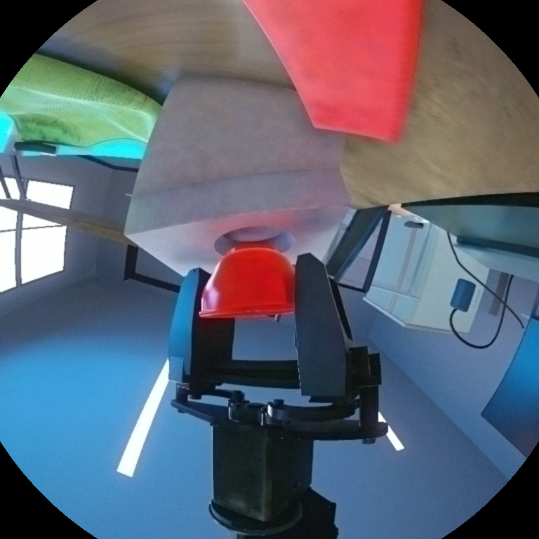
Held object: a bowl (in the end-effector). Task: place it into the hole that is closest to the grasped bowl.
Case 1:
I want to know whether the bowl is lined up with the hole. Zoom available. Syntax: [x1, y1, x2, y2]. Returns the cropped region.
[170, 180, 350, 360]
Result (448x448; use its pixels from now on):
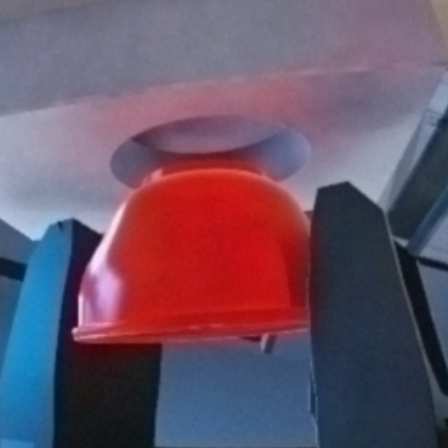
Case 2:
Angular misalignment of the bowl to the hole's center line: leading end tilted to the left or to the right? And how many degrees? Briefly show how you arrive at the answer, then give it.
Leading end at [204, 181]
20 mm back along its center line: [211, 294]
If it were straight, that would be at [213, 293]
The difference has a component of 1.4 px to the left
At about 5.93 px/mm, that's 1.4 / 5.93 = 0.2 mm
Its rear end leans asin(0.2 / 20) = 1° that way, so its leading end points to the right
=> 1° right
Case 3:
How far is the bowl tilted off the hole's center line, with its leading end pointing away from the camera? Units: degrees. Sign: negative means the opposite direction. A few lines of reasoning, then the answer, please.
Leading end at [204, 181]
20 mm back along its center line: [211, 294]
If it were straight, that would be at [213, 293]
The difference has a component of 1.2 px further from the camera
At about 1.03 px/mm, that's 1.2 / 1.03 = 1.2 mm
Its rear end leans asin(1.2 / 20) = 3° that way, so its leading end points nearer to the camera
=> -3
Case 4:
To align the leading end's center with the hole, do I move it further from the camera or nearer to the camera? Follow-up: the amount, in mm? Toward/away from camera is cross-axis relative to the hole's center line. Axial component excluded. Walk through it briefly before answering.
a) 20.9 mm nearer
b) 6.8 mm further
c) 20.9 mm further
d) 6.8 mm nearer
Leading end at [204, 181], hole at [210, 163]
Gap along the axis ≈ 6.4 mm
Pushed straight in, it lands at [201, 149]
Its miss has a component of 15.0 px nearer to the camera
Scale that way ≈ 2.19 px/mm
Offset = 15.0 / 2.19 = 6.8 mm
=> b
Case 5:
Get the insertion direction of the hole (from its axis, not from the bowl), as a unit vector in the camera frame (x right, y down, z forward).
[-0.10, -0.95, 0.29]
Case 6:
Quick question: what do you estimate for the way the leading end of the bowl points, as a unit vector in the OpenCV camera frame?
[-0.08, -0.97, 0.24]
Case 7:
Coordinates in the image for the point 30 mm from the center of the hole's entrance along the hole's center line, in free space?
[224, 318]
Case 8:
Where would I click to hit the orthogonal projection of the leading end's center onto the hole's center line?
[213, 194]
